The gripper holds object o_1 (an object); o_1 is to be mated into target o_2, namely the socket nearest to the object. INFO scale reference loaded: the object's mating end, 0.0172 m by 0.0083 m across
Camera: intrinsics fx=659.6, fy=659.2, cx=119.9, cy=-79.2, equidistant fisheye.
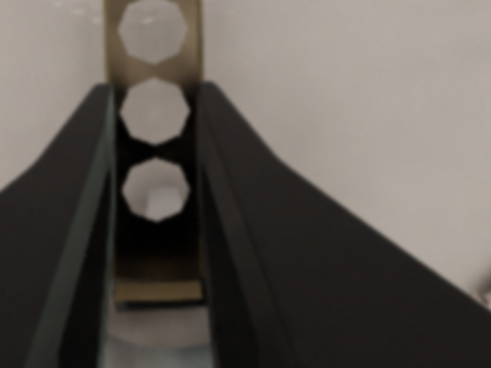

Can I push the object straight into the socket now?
No. Swing the object's rear end 7 degrees nearer to the camera, pivoting on its leading end. Move the object 2.9 mm to the right and 4.3 mm further from the camera. Then push it straight in.
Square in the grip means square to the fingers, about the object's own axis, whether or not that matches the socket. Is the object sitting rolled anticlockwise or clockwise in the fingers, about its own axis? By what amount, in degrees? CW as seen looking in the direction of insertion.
1 degree anticlockwise
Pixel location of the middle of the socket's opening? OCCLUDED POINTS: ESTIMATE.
(173, 290)
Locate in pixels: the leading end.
(158, 290)
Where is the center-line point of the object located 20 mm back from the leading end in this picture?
(156, 192)
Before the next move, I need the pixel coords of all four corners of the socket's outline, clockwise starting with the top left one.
(120, 276), (222, 271), (229, 303), (119, 309)
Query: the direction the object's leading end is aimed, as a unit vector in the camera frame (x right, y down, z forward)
[0.03, 1.00, -0.07]
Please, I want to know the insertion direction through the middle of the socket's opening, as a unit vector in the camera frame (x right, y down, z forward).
[0.05, 1.00, 0.05]
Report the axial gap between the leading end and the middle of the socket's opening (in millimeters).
3.1
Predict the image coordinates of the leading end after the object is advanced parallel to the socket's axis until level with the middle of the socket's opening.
(158, 303)
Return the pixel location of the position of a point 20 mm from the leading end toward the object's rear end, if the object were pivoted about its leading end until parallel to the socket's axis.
(155, 198)
